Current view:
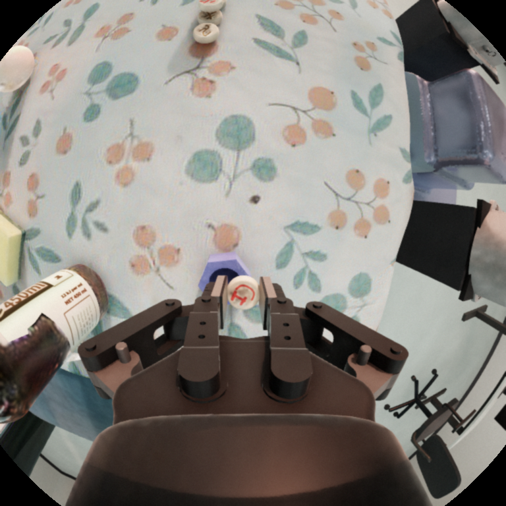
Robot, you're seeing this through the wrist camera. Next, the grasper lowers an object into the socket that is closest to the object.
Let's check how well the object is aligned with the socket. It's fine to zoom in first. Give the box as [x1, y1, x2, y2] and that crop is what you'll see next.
[160, 230, 280, 350]
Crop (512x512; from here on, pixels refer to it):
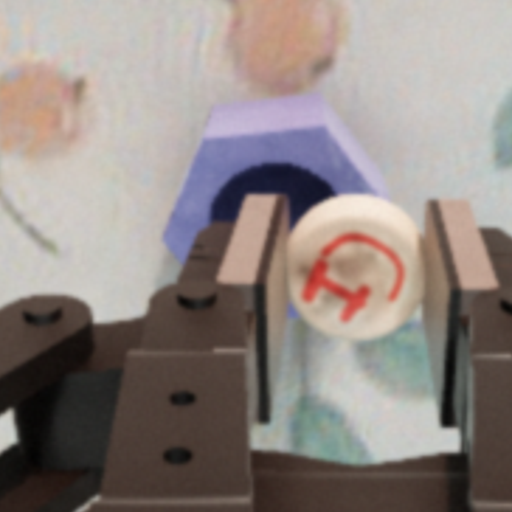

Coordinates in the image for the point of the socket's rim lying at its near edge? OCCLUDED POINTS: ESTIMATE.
(271, 163)

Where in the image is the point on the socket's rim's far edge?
(282, 291)

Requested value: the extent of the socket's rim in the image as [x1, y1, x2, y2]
[207, 163, 346, 291]

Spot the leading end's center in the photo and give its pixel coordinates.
(356, 255)

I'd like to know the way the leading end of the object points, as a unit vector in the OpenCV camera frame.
[-0.03, -0.24, 0.97]

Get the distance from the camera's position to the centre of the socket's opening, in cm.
17.2 cm

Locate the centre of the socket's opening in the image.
(277, 229)

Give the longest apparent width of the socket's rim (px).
139 px

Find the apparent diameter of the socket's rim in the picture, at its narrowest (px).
128 px

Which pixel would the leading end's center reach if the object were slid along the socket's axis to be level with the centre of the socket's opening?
(351, 228)

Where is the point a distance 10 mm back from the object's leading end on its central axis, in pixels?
(355, 280)

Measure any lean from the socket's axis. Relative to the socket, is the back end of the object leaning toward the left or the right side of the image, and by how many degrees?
Toward the left side, 4.6 degrees

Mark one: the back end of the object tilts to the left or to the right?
left

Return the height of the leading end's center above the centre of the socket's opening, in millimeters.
12.5 mm

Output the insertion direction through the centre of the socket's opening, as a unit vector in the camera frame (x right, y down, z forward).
[-0.11, -0.24, 0.96]
